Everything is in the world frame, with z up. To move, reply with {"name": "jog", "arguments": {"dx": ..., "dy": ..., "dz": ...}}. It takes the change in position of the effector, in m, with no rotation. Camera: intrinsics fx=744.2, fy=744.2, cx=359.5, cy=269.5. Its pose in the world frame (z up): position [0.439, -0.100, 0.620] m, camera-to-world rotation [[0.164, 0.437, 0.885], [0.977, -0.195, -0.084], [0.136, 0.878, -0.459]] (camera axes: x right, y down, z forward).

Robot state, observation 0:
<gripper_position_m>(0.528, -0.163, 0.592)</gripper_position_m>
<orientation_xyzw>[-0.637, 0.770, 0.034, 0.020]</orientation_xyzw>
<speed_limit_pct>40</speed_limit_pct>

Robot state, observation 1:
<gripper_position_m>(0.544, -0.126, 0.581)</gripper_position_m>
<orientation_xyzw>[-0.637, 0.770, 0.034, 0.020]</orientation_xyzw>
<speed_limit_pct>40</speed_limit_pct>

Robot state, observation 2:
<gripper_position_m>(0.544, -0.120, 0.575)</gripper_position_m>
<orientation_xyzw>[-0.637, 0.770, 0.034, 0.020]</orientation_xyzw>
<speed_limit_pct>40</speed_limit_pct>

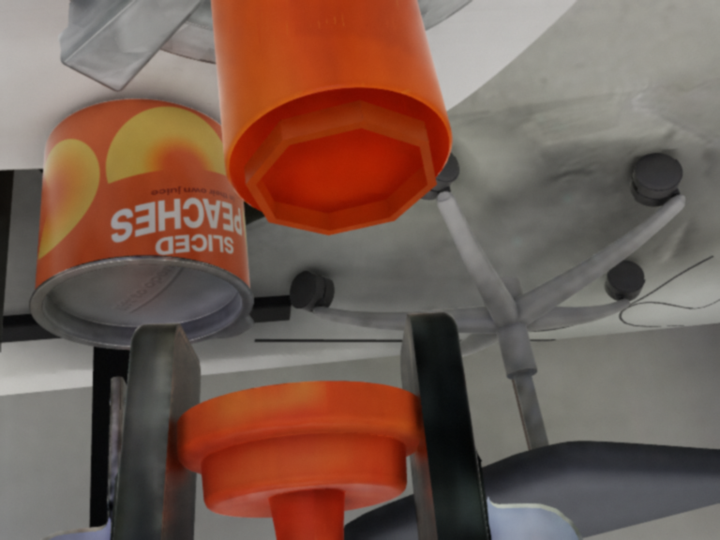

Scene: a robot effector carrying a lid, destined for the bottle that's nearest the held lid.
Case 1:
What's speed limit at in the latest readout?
40%
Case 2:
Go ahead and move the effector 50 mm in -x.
{"name": "jog", "arguments": {"dx": -0.050, "dy": 0.000, "dz": 0.000}}
